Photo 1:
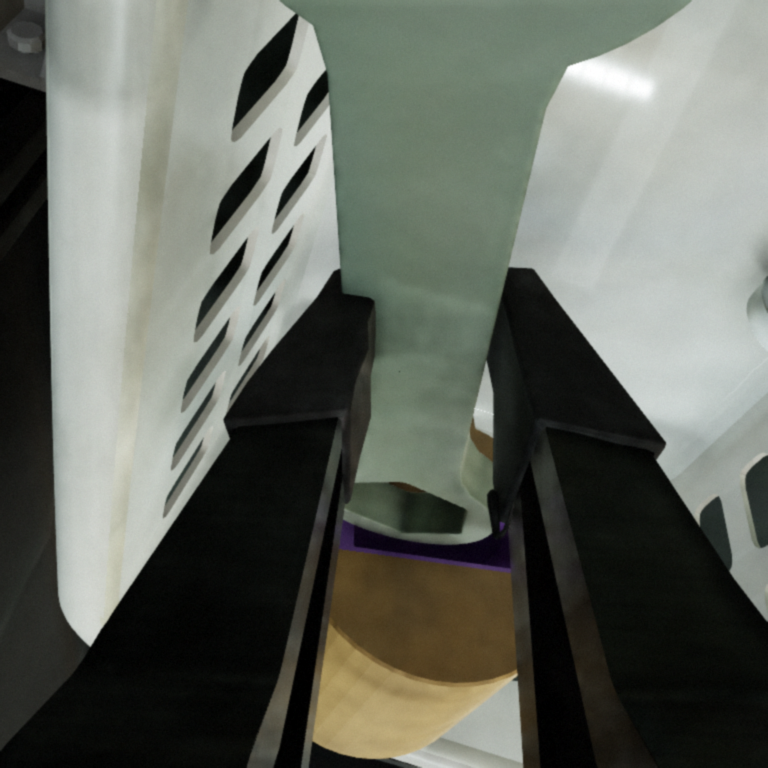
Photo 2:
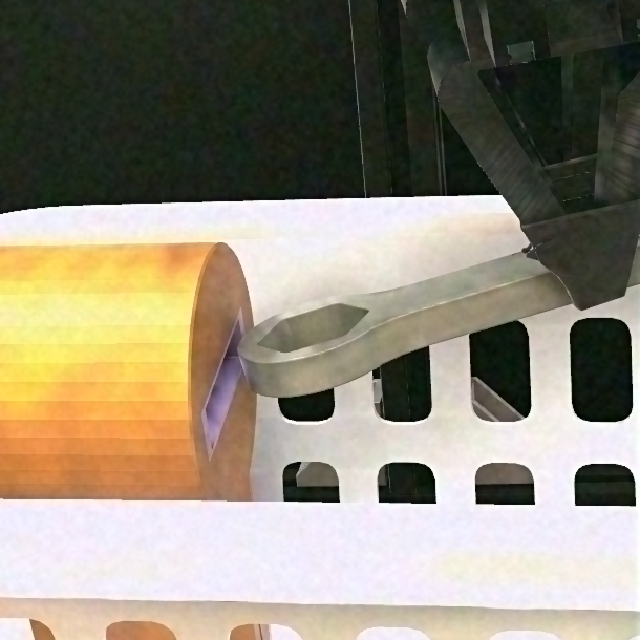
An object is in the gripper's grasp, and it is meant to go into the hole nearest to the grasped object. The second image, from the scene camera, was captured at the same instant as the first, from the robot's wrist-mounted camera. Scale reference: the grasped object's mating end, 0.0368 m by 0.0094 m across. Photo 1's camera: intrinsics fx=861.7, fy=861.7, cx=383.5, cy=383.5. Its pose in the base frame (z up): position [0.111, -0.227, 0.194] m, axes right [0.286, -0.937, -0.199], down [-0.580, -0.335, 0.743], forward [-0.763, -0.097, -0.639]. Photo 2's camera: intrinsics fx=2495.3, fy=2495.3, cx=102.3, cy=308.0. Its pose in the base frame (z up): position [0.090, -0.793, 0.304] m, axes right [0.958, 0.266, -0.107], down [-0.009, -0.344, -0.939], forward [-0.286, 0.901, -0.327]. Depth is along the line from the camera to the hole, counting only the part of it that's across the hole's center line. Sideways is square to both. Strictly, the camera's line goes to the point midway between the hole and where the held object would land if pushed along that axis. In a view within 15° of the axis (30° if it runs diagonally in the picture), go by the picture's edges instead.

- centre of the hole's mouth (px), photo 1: [439, 535]
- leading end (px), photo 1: [403, 518]
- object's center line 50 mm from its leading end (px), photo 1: [413, 417]
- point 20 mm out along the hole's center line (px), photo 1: [472, 490]
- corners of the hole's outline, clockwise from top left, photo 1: [355, 499], [518, 524], [522, 570], [353, 546]
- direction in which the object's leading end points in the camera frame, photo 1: [-0.02, 0.47, 0.88]
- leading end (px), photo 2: [242, 366]
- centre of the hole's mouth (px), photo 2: [225, 382]
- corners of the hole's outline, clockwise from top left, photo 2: [238, 318], [244, 357], [212, 449], [205, 408]
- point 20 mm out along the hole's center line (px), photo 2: [310, 382]
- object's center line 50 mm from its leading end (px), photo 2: [448, 306]
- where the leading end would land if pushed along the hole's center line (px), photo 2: [234, 366]
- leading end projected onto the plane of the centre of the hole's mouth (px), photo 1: [400, 523]
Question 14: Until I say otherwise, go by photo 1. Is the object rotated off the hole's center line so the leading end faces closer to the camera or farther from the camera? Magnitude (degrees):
farther, 16°
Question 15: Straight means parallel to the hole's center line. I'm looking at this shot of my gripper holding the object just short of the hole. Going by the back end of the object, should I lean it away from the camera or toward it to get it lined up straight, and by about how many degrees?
Away from the camera, 16°
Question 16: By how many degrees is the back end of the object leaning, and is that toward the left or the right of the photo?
8°, toward the left.
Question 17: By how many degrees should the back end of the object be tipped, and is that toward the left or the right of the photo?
8°, toward the right.
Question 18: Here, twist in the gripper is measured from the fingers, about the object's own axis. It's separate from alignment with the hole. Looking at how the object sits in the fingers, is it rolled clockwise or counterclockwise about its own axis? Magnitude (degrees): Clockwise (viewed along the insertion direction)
clockwise, 10°
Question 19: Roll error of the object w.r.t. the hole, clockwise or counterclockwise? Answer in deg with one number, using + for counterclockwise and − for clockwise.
-11
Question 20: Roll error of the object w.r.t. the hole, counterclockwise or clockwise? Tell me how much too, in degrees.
clockwise, 11°
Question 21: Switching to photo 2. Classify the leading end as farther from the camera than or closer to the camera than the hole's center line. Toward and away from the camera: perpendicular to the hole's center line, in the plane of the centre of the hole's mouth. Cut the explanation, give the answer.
farther
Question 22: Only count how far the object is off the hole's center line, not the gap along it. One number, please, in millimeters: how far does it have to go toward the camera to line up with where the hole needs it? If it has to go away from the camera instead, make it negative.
+8.3 mm
